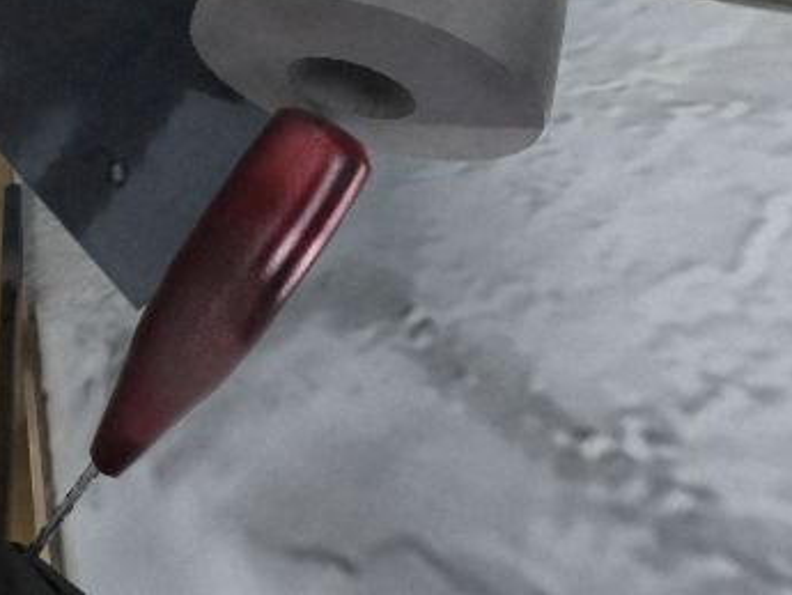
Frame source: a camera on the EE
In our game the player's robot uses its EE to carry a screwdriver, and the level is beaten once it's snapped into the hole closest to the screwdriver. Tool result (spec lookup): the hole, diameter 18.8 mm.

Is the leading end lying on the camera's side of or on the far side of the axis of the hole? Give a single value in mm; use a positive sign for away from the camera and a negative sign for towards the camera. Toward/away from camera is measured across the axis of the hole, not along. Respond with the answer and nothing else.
+3
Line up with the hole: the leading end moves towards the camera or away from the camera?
Towards
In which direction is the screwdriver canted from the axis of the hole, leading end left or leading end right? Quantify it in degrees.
17° right
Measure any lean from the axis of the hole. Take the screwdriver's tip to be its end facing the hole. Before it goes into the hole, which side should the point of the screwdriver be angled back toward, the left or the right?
It should be angled back toward the left.
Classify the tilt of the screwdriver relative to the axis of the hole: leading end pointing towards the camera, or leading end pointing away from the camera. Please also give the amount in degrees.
16° towards
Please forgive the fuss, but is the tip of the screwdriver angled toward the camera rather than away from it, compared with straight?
Yes
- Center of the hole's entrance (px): (348, 90)
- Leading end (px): (335, 125)
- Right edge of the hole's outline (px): (415, 110)
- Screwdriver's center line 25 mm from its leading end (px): (236, 266)
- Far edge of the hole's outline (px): (342, 111)
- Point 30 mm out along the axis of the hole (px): (283, 303)
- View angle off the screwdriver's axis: 88°
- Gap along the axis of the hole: 5 mm
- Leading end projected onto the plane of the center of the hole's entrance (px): (344, 96)
